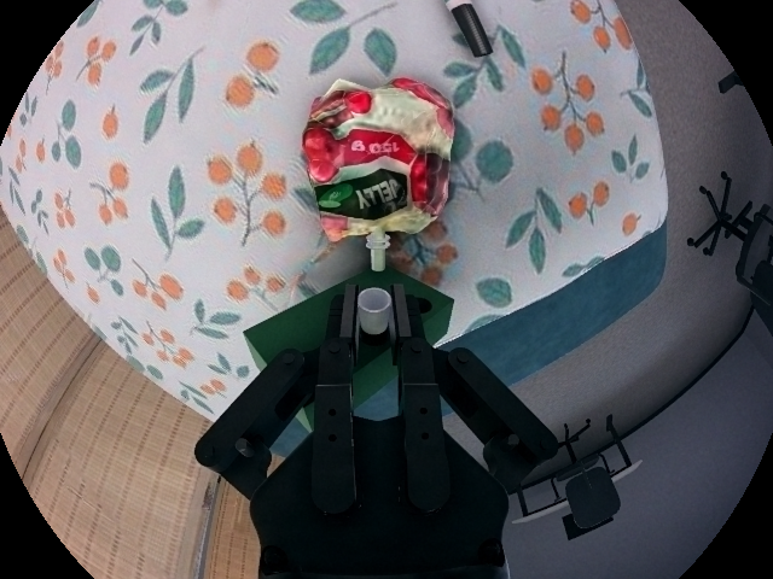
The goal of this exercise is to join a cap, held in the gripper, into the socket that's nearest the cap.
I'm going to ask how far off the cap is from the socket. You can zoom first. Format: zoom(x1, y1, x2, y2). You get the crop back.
zoom(330, 260, 460, 390)
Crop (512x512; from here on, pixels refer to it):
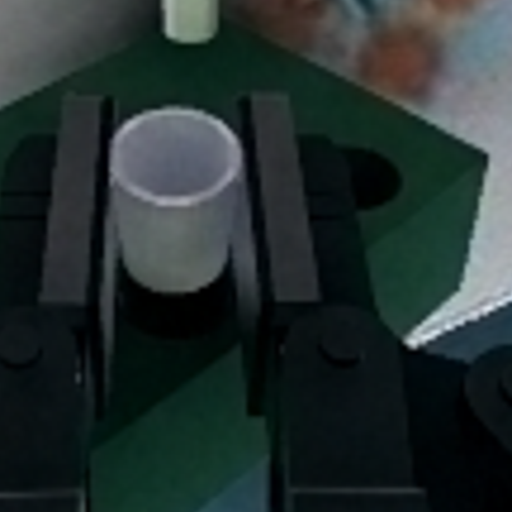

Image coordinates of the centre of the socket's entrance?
[175, 296]

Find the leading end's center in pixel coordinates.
[174, 256]

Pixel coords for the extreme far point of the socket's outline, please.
[176, 258]

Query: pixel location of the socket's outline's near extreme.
[175, 336]

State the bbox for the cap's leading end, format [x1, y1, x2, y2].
[121, 215, 227, 299]

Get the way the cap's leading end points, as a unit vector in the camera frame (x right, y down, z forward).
[-0.03, 0.71, 0.70]

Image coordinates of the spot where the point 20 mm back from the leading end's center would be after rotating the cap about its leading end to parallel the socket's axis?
[175, 136]

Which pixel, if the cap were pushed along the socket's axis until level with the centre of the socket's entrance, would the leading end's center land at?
[174, 306]

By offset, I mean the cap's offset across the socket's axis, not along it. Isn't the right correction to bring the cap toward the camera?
No

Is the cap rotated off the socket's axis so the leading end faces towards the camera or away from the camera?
Away

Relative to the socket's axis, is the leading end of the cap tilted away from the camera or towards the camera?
Away
